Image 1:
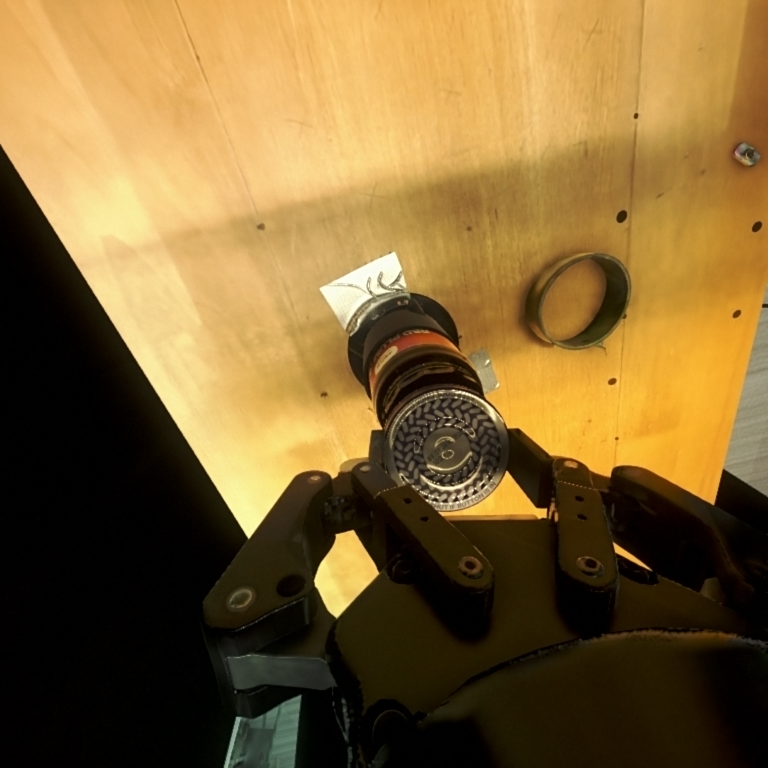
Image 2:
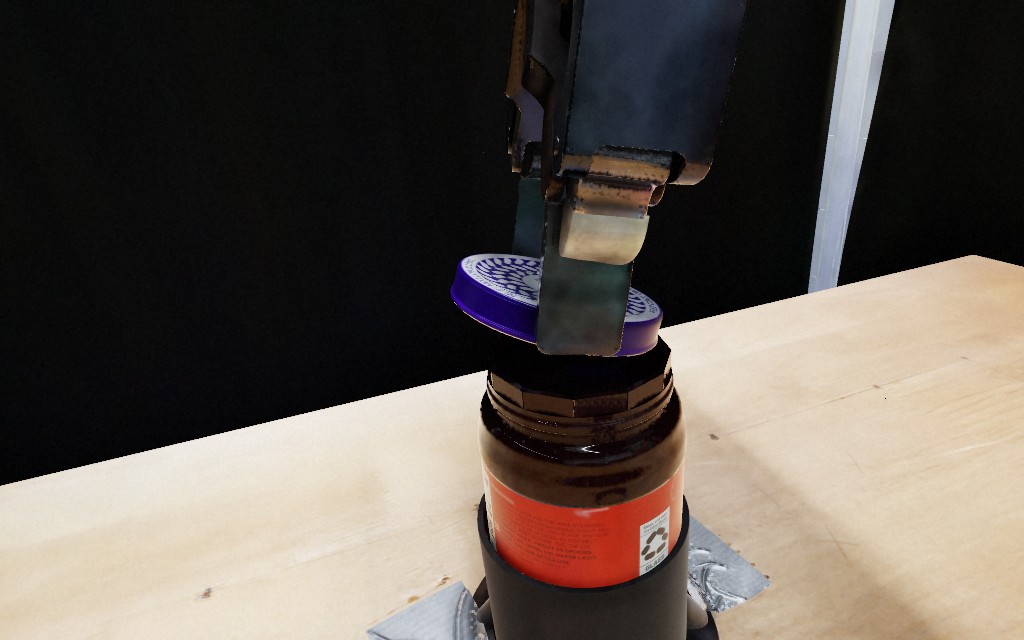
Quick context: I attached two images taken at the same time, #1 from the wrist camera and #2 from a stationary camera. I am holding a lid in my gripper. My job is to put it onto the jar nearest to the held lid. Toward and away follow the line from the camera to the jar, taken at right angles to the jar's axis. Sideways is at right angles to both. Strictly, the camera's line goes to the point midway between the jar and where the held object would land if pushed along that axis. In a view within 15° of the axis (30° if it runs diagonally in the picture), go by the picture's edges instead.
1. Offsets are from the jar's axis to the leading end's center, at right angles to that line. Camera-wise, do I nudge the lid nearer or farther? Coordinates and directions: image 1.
nearer
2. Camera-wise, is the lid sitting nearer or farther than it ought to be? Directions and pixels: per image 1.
farther
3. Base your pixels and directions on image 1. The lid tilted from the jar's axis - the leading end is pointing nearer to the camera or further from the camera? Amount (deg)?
Further, 17°
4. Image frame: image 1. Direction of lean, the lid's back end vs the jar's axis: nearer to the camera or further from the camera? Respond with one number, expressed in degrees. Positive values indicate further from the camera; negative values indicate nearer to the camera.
-17
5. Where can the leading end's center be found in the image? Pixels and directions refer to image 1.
[443, 445]
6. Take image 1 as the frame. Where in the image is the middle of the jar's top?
[438, 420]
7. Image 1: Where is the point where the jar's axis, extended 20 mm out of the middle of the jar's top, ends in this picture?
[447, 440]
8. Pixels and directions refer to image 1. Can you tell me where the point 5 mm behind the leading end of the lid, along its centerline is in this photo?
[445, 448]
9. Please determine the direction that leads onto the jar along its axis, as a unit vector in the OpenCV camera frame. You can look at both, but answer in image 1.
[-0.08, -0.39, 0.92]
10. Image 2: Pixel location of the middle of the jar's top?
[577, 350]
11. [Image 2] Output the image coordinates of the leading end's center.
[553, 312]
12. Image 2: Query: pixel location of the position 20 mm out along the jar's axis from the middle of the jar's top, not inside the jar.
[575, 293]
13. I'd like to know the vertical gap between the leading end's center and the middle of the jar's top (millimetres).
14 mm
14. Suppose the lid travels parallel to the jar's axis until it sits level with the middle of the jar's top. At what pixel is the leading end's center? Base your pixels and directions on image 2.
[555, 352]
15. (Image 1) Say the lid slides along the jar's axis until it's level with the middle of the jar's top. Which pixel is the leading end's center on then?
[437, 431]
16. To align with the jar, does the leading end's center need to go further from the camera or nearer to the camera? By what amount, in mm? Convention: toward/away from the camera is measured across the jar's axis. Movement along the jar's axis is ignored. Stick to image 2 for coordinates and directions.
Further, 1 mm
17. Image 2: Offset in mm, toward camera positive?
1 mm
